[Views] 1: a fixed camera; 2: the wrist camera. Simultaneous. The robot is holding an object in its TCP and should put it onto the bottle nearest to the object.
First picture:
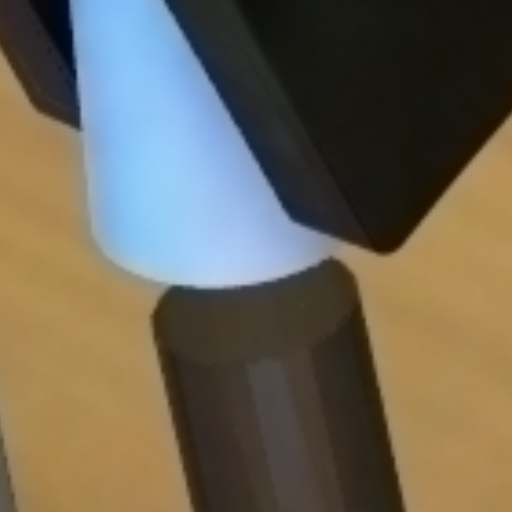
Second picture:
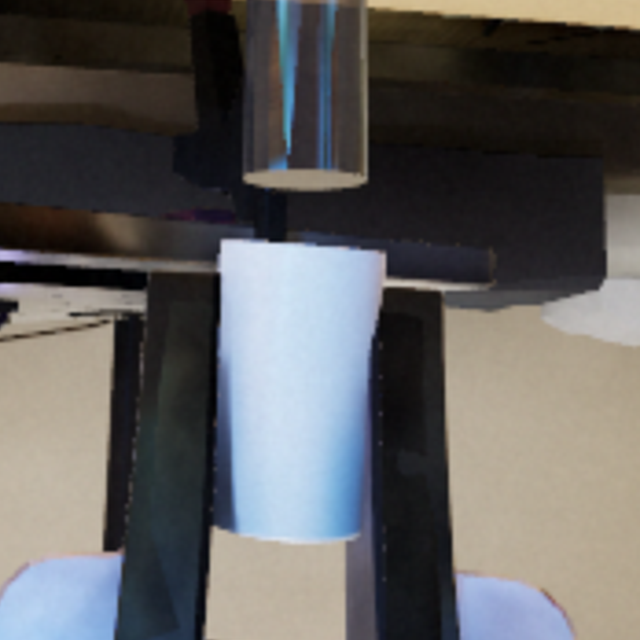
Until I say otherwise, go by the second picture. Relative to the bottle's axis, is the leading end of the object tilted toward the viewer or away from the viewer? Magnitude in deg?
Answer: 4 deg toward
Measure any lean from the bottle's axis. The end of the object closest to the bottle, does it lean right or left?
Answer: It leans right.
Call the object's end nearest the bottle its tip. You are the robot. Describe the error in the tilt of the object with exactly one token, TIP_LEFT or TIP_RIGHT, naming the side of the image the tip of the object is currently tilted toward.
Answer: TIP_RIGHT
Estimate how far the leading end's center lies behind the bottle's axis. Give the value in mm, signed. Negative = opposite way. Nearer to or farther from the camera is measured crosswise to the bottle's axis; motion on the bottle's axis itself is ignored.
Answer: -0.5
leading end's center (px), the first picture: [229, 215]
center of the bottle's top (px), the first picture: [254, 304]
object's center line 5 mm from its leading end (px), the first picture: [222, 146]
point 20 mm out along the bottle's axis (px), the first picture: [195, 36]
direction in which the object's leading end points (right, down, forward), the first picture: [0.09, 0.87, 0.49]
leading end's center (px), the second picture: [303, 247]
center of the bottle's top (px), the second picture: [305, 180]
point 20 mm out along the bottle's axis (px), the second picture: [302, 375]
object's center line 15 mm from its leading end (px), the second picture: [293, 395]
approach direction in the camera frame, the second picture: [0.02, -0.97, 0.24]
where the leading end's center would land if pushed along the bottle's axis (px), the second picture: [304, 179]
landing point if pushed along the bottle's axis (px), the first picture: [250, 308]
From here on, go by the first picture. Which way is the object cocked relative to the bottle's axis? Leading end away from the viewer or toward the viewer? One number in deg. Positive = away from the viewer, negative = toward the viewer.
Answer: -1
